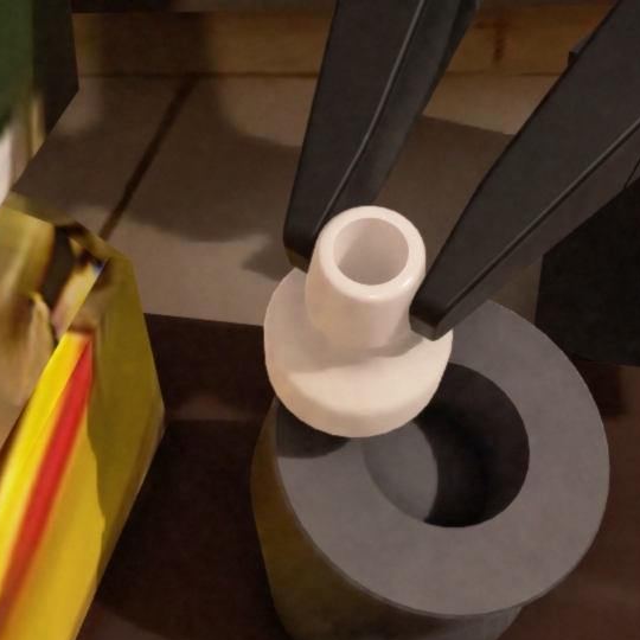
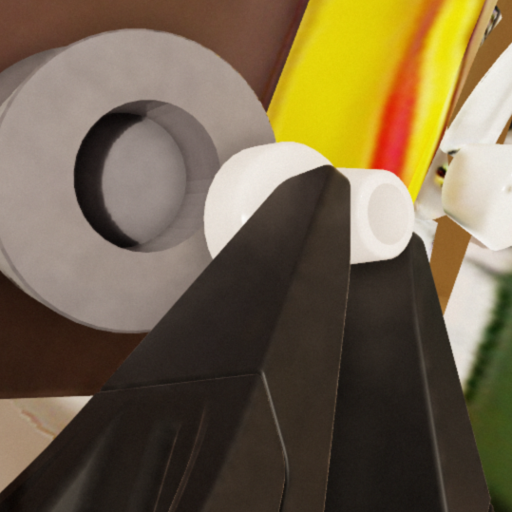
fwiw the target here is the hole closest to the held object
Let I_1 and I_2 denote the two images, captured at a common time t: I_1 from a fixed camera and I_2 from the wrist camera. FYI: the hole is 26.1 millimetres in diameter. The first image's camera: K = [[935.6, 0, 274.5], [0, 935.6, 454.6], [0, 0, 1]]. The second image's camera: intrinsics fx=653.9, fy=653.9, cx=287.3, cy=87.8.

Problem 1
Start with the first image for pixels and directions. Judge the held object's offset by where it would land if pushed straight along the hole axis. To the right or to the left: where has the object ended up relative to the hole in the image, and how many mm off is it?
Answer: To the left, 16 mm
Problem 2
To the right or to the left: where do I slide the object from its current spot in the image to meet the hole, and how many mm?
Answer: To the right, 16 mm
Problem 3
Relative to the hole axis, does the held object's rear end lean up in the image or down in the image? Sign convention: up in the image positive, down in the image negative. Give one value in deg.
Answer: -1
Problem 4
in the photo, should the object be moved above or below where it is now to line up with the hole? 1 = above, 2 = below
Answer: 2
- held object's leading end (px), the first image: [354, 354]
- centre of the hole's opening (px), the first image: [445, 442]
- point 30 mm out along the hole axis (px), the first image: [527, 358]
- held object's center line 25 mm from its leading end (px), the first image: [368, 265]
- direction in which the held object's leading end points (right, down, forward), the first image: [0.02, 0.30, 0.95]
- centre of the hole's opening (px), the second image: [151, 174]
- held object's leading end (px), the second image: [263, 218]
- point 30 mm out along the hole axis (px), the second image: [224, 162]
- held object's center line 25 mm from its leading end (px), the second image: [371, 214]
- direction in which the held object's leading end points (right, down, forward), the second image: [-0.64, 0.17, 0.75]
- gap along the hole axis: 10 mm
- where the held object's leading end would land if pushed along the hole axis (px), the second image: [236, 218]
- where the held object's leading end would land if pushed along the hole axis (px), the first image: [338, 383]
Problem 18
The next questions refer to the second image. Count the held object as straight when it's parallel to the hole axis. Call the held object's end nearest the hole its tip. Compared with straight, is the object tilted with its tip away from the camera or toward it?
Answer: It's tilted with its tip toward the camera.
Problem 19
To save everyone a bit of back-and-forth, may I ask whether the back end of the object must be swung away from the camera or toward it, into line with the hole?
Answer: Toward
